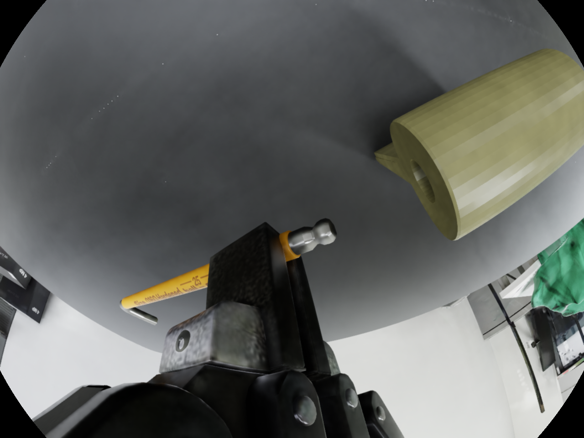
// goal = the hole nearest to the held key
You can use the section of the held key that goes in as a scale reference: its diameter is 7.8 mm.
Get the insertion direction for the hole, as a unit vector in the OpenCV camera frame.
[0.82, -0.45, -0.34]

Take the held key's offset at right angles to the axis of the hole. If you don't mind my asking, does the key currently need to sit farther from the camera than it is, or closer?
closer

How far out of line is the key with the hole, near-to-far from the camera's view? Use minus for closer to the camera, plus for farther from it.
+3.3 mm

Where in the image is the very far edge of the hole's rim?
[418, 183]

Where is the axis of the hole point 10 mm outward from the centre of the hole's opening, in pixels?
[384, 202]

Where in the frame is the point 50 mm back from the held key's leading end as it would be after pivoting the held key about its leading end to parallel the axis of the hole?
[202, 290]

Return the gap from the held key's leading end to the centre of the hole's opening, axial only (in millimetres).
23.9 mm

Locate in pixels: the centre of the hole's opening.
[422, 181]

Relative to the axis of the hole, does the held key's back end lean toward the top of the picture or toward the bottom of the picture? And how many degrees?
Up, 5°

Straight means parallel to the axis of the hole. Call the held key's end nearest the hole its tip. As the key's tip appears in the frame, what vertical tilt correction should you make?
Tip tilted up

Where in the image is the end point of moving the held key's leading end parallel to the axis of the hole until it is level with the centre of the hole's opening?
[419, 182]

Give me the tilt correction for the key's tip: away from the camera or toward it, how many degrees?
Away from the camera, 4°

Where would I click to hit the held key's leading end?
[333, 228]

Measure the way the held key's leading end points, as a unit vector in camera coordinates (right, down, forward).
[0.83, -0.37, -0.41]
